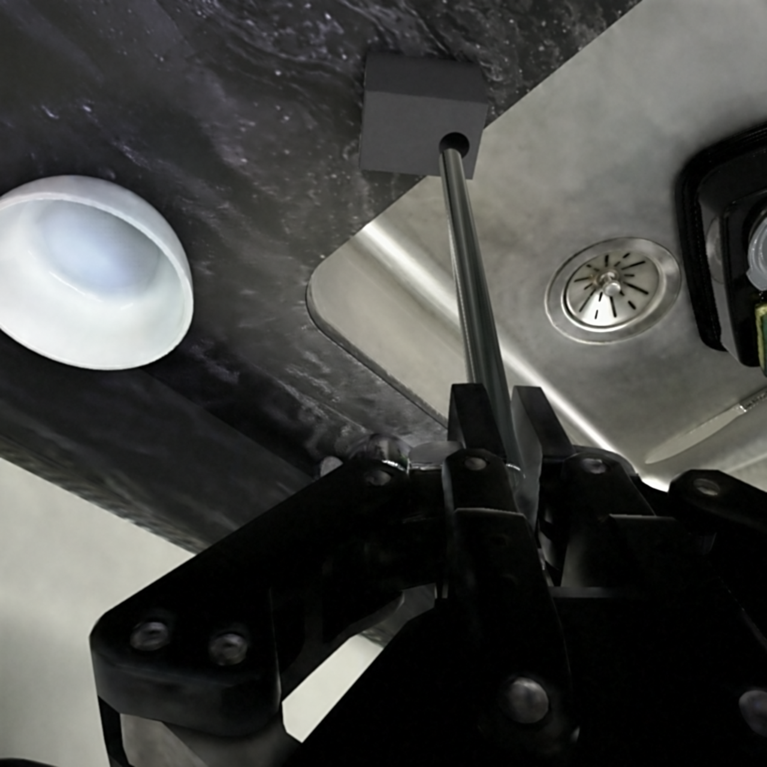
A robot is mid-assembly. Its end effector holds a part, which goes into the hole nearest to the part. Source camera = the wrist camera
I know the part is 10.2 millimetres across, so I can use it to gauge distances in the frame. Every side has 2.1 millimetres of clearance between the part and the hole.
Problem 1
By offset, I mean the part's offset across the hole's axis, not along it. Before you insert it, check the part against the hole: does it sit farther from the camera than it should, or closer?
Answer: Farther
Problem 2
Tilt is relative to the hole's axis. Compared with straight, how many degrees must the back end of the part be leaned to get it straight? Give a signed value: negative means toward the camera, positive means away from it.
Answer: +8°
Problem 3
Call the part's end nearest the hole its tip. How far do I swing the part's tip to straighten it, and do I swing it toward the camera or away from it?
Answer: 8°, toward the camera
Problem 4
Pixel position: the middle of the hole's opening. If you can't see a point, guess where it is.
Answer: (454, 146)
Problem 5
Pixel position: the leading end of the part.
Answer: (450, 159)
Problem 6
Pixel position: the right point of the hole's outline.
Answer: (469, 144)
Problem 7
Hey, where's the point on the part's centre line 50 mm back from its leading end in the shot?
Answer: (457, 201)
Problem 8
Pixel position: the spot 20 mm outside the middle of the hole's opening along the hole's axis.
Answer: (457, 167)
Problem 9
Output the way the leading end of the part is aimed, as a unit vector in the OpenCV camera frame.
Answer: [0.02, -0.59, 0.81]
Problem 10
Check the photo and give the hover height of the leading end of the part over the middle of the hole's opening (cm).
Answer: 0.64 cm
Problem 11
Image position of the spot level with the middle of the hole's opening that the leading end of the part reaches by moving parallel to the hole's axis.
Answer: (449, 153)
